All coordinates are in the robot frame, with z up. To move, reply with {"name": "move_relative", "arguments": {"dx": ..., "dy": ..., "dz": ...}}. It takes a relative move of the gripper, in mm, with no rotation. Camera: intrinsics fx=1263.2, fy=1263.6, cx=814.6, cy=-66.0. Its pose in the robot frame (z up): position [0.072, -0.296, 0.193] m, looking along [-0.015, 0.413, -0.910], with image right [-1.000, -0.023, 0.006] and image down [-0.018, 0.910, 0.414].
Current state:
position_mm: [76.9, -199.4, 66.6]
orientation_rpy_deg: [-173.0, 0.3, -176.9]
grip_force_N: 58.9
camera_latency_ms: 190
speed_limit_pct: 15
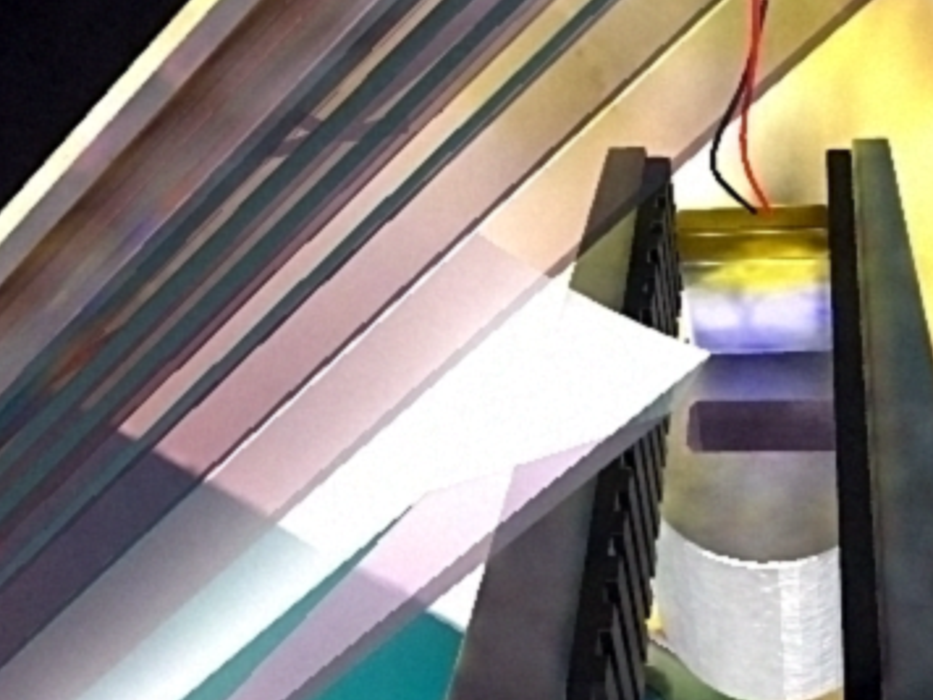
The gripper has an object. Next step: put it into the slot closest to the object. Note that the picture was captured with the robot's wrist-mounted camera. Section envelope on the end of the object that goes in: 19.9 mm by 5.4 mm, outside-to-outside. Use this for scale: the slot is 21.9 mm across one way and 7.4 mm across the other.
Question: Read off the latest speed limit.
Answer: 15%

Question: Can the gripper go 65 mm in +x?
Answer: {"name": "move_relative", "arguments": {"dx": 65.0, "dy": 0.0, "dz": 0.0}}

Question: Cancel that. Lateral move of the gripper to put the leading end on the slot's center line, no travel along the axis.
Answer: {"name": "move_relative", "arguments": {"dx": -1.3, "dy": 2.6, "dz": 12.0}}
